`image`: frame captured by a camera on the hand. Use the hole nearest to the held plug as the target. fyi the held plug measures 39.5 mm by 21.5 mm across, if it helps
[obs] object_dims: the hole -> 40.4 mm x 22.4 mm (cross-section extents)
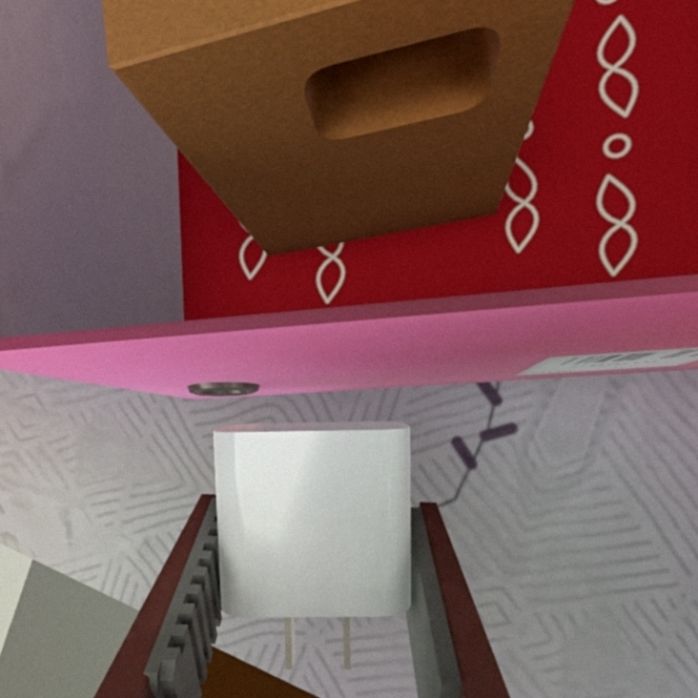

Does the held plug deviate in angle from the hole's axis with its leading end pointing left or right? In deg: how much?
Right, 5.5°
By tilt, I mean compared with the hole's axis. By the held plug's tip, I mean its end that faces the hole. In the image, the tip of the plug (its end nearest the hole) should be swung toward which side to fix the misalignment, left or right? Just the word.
left
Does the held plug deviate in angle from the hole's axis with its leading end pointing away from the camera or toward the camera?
Toward
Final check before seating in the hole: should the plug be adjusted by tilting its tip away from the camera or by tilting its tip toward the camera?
It should be adjusted by tilting its tip 6.1° away from the camera.
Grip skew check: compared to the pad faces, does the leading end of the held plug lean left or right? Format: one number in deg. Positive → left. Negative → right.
3.4
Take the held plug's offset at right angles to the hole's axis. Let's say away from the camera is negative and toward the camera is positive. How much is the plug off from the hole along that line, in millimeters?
+4 mm
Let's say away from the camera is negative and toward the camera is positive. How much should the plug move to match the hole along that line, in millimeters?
-4 mm
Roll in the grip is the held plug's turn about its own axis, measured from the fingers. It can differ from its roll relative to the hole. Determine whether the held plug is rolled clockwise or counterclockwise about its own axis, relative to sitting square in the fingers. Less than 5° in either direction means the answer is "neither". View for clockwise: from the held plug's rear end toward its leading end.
neither
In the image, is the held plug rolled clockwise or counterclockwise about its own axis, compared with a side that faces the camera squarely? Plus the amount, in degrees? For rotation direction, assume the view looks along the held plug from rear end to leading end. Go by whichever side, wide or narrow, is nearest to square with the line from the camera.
Counterclockwise, 4.1°
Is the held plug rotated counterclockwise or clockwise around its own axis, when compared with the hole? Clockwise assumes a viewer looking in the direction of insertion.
Clockwise
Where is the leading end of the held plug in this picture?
(313,426)
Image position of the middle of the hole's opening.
(399,91)
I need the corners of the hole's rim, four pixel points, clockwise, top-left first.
(297,73), (506,19), (487,105), (320,144)
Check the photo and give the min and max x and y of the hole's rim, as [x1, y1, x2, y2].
[297, 19, 506, 144]
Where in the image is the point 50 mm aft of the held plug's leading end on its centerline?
(318,650)
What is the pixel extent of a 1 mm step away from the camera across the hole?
3.5
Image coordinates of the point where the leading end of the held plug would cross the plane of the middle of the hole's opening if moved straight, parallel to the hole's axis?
(278,98)
